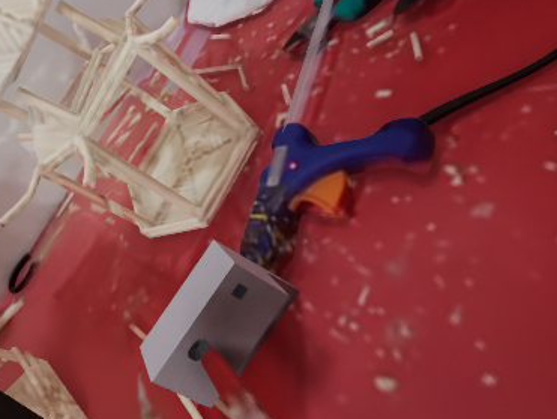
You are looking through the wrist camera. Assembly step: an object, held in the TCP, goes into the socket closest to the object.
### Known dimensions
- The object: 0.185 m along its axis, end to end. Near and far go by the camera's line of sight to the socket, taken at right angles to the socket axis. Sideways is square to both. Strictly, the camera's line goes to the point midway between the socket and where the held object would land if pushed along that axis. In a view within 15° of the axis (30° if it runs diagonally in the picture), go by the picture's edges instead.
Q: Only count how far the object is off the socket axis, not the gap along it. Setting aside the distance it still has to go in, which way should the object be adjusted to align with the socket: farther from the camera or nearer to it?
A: Nearer
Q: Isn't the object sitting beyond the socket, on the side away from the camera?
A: Yes
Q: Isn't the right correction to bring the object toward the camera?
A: Yes
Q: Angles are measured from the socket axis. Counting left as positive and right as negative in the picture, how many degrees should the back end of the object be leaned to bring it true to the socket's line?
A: 4°
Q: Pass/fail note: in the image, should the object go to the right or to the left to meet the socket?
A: To the left
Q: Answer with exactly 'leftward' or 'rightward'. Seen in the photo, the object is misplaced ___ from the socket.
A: rightward
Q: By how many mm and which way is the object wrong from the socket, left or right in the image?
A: 2.8 mm right
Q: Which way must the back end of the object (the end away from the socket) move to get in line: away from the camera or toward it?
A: Toward it
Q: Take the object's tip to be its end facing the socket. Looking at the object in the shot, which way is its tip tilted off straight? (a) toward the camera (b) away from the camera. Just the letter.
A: a
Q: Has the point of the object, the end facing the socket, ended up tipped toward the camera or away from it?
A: Toward the camera
